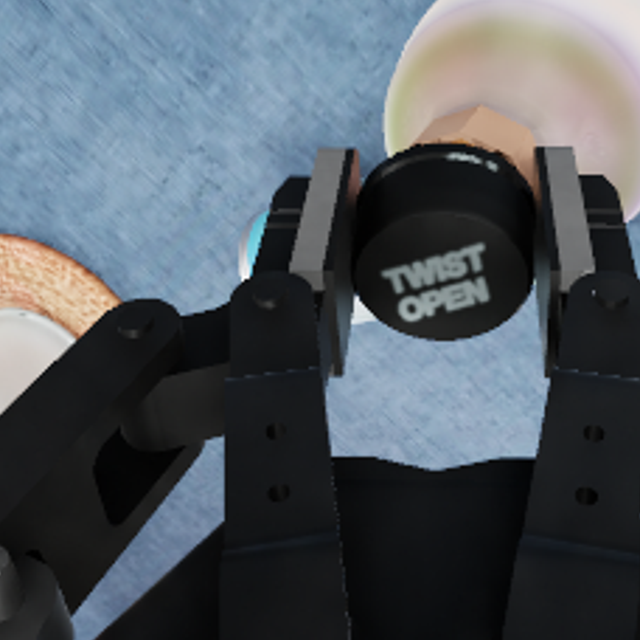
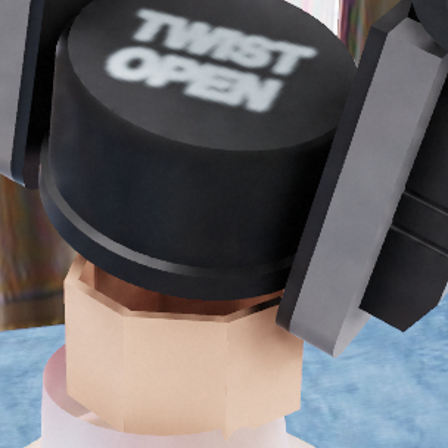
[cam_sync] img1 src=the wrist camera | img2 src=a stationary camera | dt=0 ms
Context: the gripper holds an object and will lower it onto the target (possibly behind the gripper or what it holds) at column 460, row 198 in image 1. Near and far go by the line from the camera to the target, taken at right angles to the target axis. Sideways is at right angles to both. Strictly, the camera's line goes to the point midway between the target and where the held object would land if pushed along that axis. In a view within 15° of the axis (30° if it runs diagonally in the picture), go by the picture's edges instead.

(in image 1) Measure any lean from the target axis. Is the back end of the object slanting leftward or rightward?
It slants rightward.
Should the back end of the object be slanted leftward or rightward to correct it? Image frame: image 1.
It should be slanted leftward.
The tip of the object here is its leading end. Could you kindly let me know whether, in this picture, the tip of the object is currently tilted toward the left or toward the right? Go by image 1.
The tip is tilted toward the left.
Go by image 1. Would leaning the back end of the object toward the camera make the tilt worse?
No
